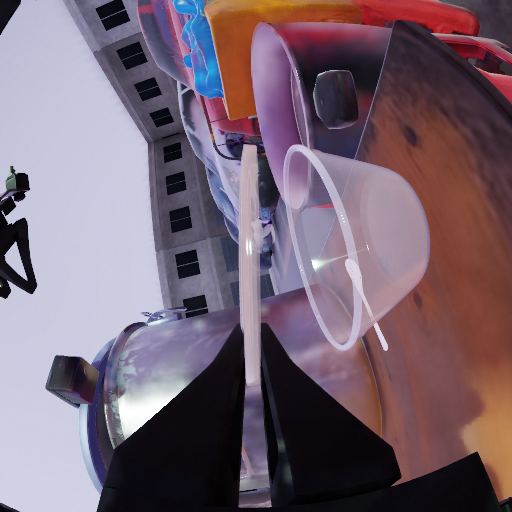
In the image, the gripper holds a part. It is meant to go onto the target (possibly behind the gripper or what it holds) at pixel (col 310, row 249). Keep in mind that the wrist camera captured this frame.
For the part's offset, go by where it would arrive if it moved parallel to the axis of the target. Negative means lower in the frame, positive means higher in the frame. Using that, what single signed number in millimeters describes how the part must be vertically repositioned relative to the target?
+1.2 mm
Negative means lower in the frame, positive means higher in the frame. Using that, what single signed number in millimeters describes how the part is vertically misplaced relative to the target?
-1.2 mm
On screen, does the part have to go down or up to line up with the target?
Up
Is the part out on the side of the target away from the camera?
No
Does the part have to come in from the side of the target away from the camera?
No
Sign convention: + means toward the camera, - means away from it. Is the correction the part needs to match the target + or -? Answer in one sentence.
The correction is -.
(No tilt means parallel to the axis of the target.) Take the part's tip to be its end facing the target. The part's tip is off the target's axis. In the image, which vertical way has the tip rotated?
Down
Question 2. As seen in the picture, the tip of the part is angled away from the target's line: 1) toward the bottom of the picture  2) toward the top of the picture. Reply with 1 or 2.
1
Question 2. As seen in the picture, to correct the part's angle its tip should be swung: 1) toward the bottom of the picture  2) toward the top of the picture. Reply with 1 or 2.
2
